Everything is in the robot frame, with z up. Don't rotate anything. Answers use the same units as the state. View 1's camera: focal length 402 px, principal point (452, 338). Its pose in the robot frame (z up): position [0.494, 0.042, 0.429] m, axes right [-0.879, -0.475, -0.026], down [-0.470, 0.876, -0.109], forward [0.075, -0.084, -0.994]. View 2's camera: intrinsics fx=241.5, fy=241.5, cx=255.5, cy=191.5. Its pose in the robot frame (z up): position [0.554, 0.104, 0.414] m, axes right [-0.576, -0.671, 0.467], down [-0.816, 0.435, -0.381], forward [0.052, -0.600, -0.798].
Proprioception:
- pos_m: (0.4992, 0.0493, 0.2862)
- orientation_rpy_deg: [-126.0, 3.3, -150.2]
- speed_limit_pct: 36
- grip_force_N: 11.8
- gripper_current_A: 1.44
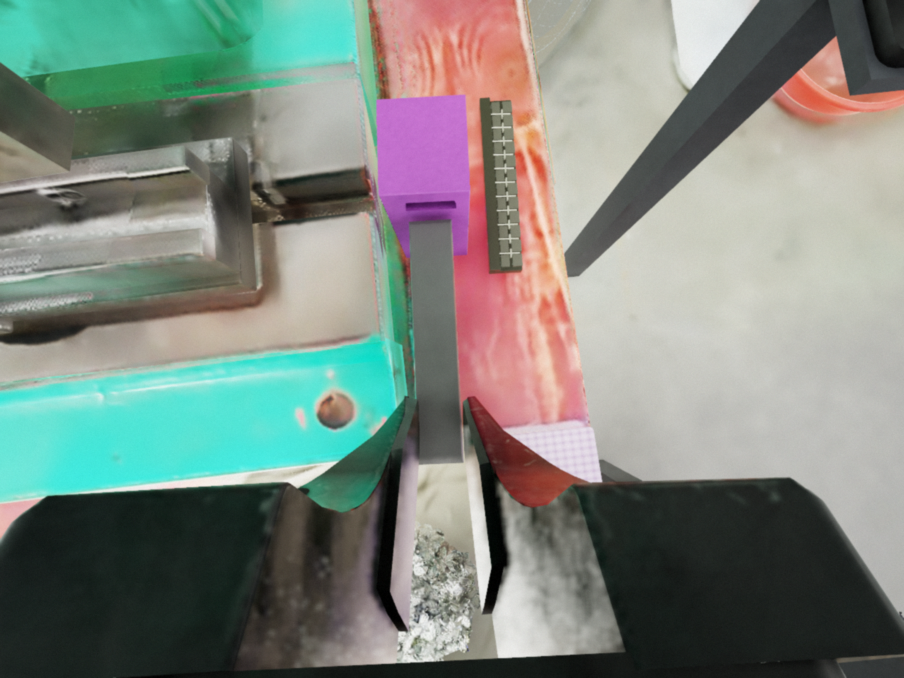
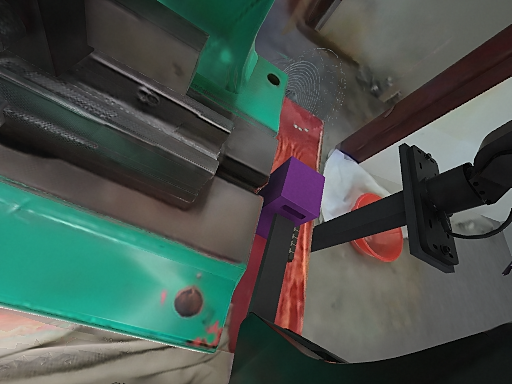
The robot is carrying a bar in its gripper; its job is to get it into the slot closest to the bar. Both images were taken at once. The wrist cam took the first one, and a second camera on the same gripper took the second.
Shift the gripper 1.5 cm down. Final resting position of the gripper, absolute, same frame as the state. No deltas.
(0.4992, 0.0493, 0.2712)
